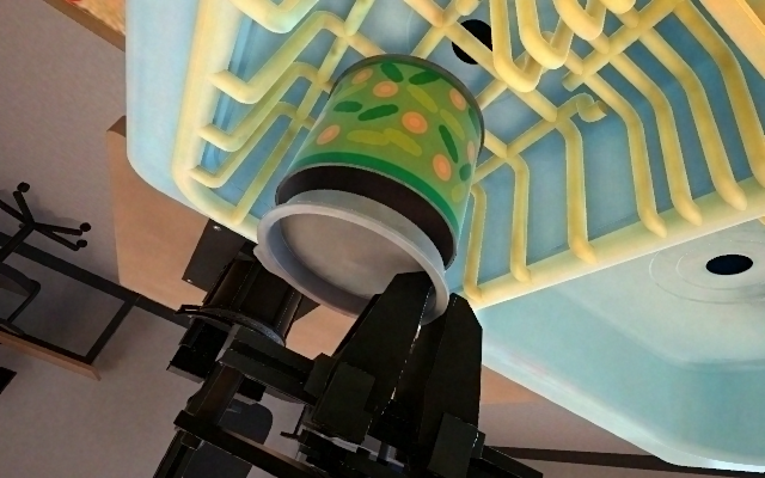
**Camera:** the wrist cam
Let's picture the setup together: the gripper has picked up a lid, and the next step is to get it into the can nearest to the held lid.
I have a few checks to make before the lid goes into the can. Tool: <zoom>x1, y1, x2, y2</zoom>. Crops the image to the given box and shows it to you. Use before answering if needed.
<zoom>160, 70, 530, 440</zoom>
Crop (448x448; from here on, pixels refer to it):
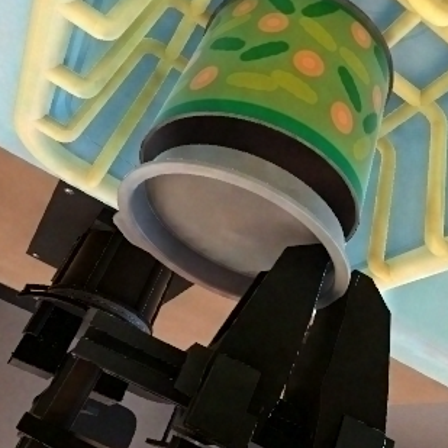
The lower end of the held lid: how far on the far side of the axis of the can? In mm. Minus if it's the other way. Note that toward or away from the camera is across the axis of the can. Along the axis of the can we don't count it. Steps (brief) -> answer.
Leading end at (242, 219), can at (246, 196)
Gap along the axis ≈ 5.3 mm
Pushed straight in, it lands at (248, 205)
Its miss has a component of 7.4 px away from the camera
Scale that way ≈ 1.9 px/mm
Offset = 7.4 / 1.9 = 3.9 mm
Answer: 3.9
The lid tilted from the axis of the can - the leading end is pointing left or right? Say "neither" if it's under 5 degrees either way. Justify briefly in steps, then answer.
Leading end at (242, 219)
10 mm back along its center line: (229, 248)
If it were straight, that would be at (230, 249)
The difference has a component of 2.1 px left
At about 3.71 px/mm, that's 2.1 / 3.71 = 0.6 mm
Its rear end leans asin(0.6 / 10) = 3° that way, so its leading end points right
Answer: neither
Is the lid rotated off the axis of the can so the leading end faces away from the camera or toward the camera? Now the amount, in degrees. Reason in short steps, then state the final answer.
If it were straight, the lid would be seen about 60° from end-on
It's seen about 59° from end-on
Its rear end leans 60 - 59 = 1° toward the camera, so its leading end points away from the camera
Answer: 1 degree away
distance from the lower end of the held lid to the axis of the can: 4.1 mm
